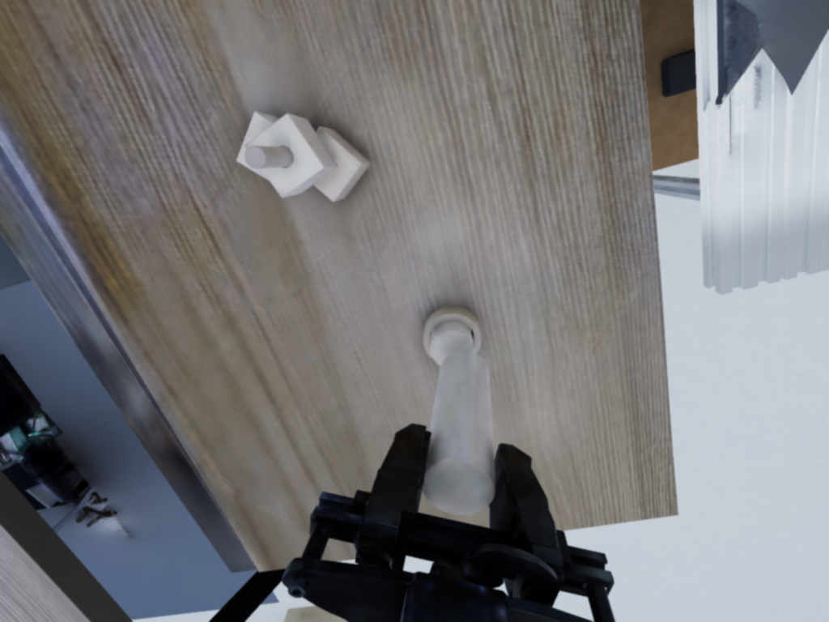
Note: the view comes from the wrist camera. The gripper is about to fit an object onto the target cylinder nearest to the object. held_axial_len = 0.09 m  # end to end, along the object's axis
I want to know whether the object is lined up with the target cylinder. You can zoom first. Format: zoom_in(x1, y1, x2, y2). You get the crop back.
zoom_in(390, 280, 640, 530)
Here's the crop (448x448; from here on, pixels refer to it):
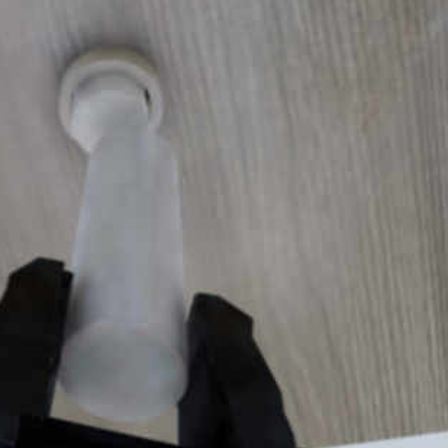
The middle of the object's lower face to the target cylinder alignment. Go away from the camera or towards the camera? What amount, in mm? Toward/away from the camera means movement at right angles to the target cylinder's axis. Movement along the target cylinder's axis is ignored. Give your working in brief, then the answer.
Leading end at [132, 165], target cylinder at [110, 125]
Gap along the axis ≈ 24.3 mm
Pushed straight on, it lands at [130, 131]
Its miss has a component of 7.1 px away from the camera
Scale that way ≈ 2.41 px/mm
Offset = 7.1 / 2.41 = 2.9 mm
Answer: 2.9 mm towards
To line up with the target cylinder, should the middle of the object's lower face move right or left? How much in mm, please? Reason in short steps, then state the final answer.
Leading end at [132, 165], target cylinder at [110, 125]
Gap along the axis ≈ 24.3 mm
Pushed straight on, it lands at [130, 131]
Its miss has a component of 19.6 px right
Scale that way ≈ 2.7 px/mm
Offset = 19.6 / 2.7 = 7.3 mm
Answer: 7.3 mm left
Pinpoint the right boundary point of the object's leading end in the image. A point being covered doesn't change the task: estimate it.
[177, 164]
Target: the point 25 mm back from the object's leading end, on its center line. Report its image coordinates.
[130, 207]
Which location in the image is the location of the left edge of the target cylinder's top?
[71, 127]
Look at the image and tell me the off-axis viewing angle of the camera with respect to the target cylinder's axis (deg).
27
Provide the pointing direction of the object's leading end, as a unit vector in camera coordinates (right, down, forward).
[0.15, -0.37, 0.92]
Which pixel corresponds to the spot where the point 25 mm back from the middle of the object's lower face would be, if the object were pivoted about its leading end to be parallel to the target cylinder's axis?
[136, 207]
